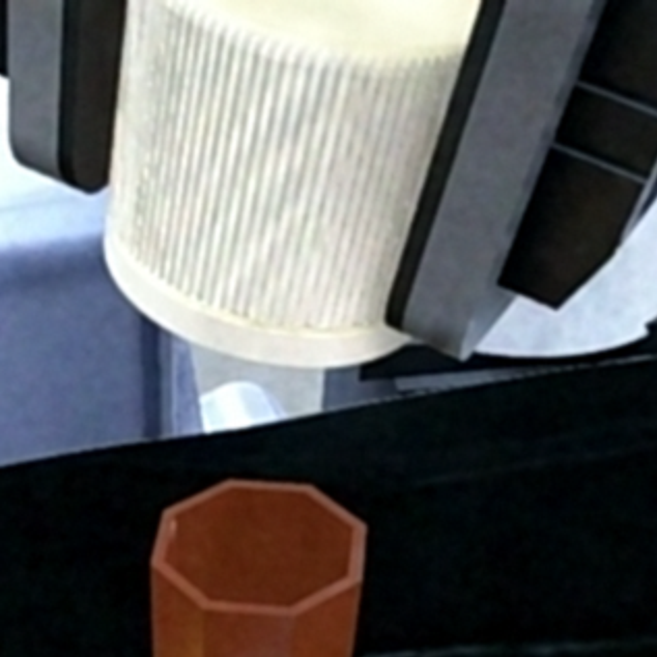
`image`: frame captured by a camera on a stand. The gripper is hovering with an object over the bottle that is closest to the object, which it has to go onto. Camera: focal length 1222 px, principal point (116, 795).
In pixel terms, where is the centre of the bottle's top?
(259, 543)
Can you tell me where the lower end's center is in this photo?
(269, 269)
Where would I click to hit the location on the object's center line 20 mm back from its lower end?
(320, 31)
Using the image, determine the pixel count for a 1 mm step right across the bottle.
9.1
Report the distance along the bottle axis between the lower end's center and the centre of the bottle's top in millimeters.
31 mm
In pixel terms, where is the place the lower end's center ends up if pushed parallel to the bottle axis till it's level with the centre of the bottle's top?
(257, 544)
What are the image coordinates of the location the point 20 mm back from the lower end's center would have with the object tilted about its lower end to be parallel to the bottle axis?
(280, 21)
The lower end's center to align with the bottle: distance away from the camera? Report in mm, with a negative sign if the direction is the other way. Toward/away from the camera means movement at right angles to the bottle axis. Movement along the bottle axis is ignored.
0
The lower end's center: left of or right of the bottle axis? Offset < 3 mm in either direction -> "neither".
neither
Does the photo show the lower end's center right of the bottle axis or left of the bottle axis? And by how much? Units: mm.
0 mm
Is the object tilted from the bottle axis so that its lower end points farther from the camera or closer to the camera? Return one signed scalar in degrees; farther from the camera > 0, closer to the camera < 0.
+4
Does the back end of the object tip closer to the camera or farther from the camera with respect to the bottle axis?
Closer
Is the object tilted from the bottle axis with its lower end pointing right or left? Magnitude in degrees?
Left, 9 deg
